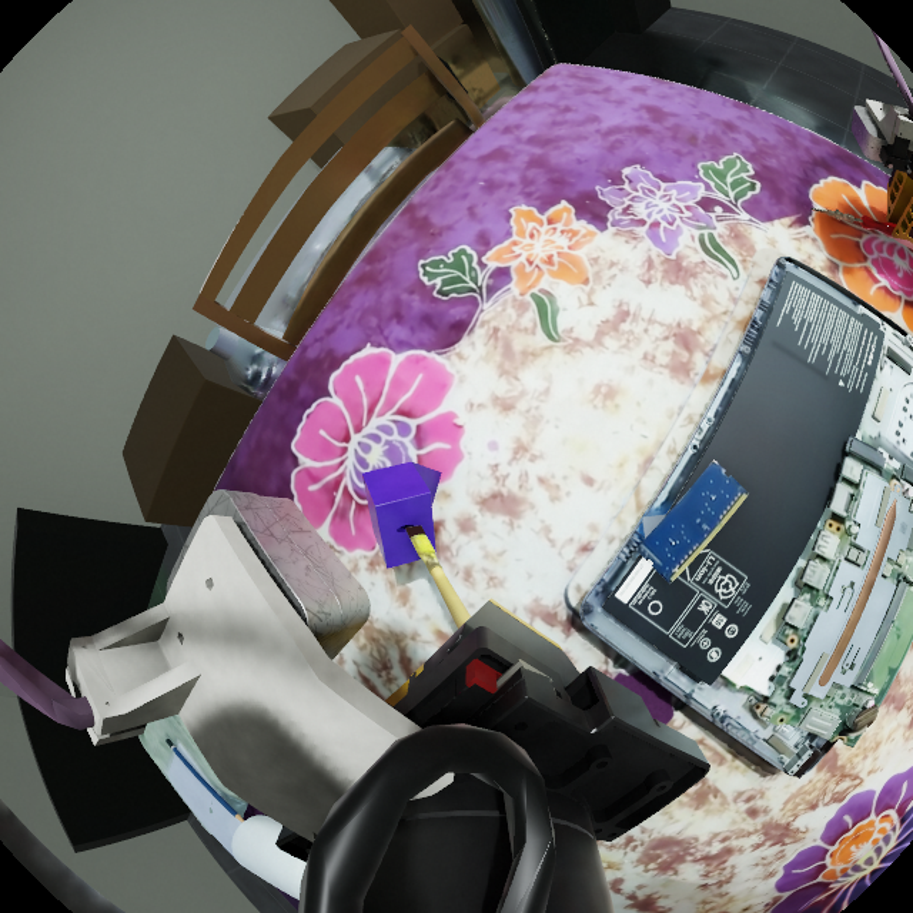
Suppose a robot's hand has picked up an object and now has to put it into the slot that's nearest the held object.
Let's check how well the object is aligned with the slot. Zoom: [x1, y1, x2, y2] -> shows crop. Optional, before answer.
[360, 460, 510, 610]
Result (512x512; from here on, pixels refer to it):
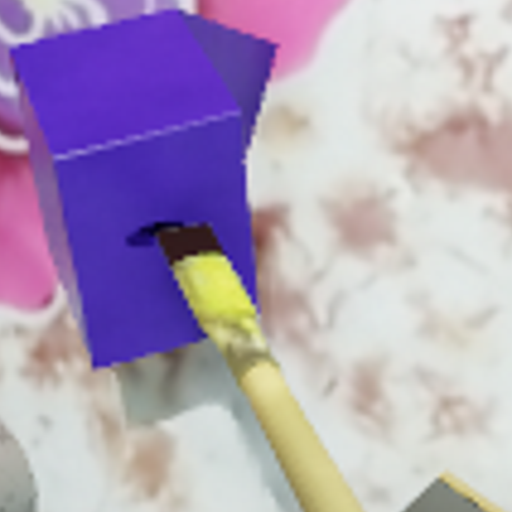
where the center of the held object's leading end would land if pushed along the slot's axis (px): (175, 217)
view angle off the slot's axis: 40°
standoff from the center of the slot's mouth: 4.2 mm
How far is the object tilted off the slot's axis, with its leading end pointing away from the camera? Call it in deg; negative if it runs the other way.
1
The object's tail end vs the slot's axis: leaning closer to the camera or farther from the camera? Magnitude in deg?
closer, 1°
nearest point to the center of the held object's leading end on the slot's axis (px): (163, 247)
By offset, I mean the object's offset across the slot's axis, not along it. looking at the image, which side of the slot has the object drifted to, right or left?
right
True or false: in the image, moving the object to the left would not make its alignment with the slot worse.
True
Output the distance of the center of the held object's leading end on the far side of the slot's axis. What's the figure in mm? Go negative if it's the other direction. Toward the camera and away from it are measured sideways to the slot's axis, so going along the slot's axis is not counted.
-1.7
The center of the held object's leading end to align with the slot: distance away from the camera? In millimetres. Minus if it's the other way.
1.7
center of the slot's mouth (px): (156, 234)
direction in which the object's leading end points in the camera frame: [-0.37, -0.42, 0.82]
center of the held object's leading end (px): (182, 230)
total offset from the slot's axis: 4.7 mm
